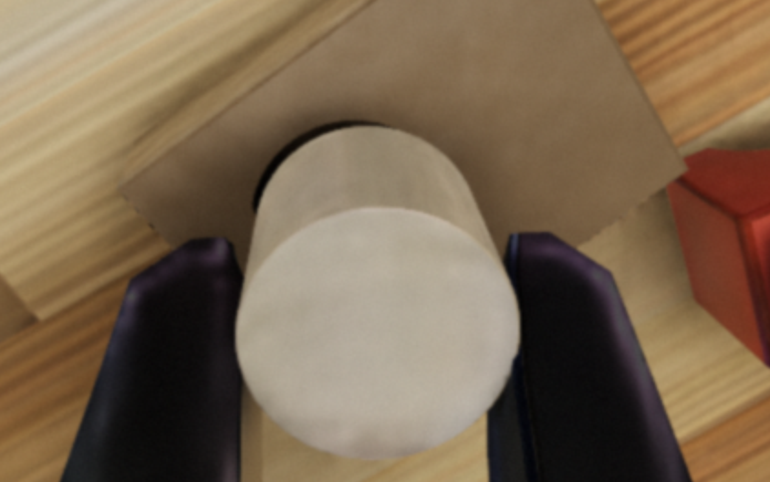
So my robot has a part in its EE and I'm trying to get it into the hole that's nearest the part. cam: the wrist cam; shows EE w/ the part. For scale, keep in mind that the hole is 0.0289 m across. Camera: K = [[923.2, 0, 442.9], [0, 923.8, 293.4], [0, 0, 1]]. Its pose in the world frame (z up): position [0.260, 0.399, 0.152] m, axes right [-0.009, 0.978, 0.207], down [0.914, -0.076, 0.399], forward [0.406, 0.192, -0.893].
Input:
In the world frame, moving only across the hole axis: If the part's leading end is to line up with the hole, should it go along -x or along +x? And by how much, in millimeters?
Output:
3 mm +x
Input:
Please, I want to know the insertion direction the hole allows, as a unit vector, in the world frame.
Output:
[0.00, 0.00, -1.00]
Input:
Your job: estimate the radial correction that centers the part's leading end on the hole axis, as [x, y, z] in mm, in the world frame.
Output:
[3.3, -0.2, 0.0]
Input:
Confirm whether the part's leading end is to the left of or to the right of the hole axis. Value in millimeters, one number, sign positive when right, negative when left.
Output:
1
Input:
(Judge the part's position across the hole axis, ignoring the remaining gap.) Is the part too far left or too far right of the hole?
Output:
right
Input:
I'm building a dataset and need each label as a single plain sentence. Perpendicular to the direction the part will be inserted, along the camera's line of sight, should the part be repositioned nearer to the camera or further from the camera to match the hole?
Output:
It should be repositioned further from the camera.
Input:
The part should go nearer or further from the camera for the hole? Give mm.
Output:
Further, 3 mm.
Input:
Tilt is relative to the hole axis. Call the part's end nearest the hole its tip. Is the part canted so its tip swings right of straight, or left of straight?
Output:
Right
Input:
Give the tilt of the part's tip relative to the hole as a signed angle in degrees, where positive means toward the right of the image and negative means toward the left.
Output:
+5°
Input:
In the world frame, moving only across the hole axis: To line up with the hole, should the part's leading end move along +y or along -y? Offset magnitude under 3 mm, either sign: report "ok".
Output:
ok
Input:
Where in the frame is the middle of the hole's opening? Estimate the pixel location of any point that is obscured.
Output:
(353, 219)
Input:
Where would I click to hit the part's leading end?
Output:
(368, 233)
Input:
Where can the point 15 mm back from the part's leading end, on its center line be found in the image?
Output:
(373, 281)
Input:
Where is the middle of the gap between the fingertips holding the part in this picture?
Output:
(372, 275)
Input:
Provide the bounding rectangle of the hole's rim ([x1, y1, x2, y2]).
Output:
[251, 120, 451, 310]
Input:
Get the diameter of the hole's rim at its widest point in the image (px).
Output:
201
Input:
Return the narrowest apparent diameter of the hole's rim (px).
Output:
189
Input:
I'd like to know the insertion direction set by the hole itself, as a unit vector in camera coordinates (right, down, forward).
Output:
[-0.21, -0.40, 0.89]
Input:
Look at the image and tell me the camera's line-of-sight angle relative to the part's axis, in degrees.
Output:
21
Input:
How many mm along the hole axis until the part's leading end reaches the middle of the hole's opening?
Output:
15 mm
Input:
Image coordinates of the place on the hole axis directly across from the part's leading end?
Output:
(367, 257)
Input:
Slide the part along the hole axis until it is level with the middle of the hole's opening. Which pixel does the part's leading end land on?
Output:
(354, 197)
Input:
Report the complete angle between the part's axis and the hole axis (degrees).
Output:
5
